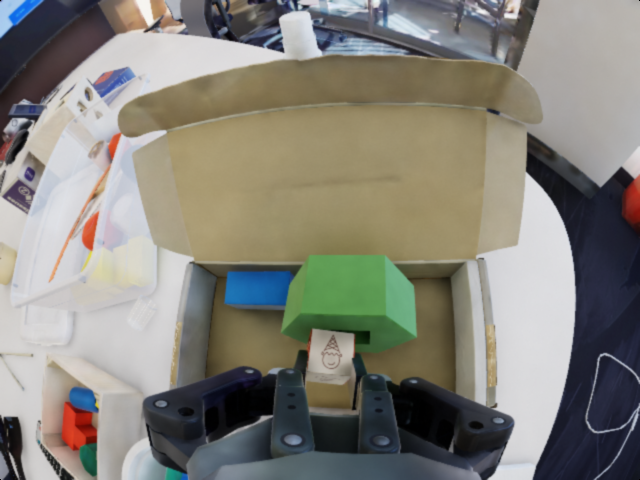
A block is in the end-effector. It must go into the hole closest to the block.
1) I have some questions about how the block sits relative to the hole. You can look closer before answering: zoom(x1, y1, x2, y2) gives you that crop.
zoom(250, 270, 410, 430)
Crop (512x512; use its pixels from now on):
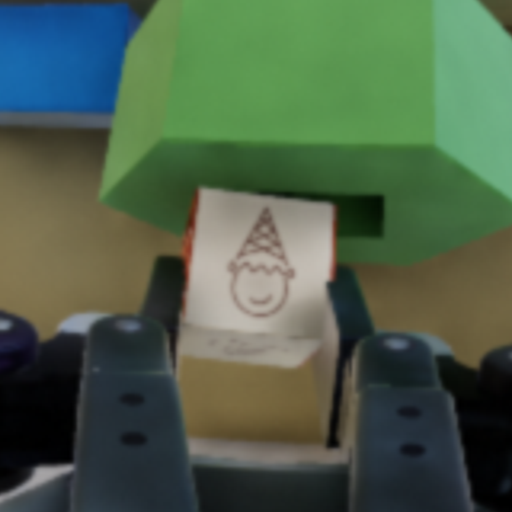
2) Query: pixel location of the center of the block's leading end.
(256, 220)
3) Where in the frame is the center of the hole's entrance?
(311, 216)
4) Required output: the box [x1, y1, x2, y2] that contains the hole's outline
[229, 189, 384, 238]
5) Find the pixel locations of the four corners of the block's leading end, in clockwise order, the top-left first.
(196, 185), (338, 203), (307, 248), (183, 233)
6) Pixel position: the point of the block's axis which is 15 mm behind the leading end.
(250, 288)
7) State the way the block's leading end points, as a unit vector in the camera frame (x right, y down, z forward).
[0.10, -0.75, 0.65]
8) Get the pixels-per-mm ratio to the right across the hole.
4.8
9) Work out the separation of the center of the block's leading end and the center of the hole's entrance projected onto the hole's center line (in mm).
2.4 mm
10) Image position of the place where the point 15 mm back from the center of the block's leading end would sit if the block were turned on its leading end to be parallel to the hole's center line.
(249, 289)
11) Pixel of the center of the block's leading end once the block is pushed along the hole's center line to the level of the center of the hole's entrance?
(257, 209)
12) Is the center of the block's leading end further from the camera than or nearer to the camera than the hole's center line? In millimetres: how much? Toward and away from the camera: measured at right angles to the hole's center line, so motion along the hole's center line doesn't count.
Can't tell exactly from this view: somewhere between 10.0 mm nearer and 1.0 mm further. A closer look or another angle would help.
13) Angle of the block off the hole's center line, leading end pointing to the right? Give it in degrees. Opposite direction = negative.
-1
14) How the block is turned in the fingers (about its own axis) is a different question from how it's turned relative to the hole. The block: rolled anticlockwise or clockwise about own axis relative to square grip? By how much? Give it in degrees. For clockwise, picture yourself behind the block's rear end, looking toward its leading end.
Clockwise, 5°
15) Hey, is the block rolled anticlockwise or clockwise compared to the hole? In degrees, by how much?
Clockwise, 15°
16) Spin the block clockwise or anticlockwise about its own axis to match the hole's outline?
Anticlockwise
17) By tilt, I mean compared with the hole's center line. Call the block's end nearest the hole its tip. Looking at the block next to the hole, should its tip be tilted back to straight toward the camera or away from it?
Its tip should be tilted back toward the camera.
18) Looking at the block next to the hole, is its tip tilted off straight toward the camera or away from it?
Its tip is tilted off away from the camera.
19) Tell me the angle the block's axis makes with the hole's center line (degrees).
4°
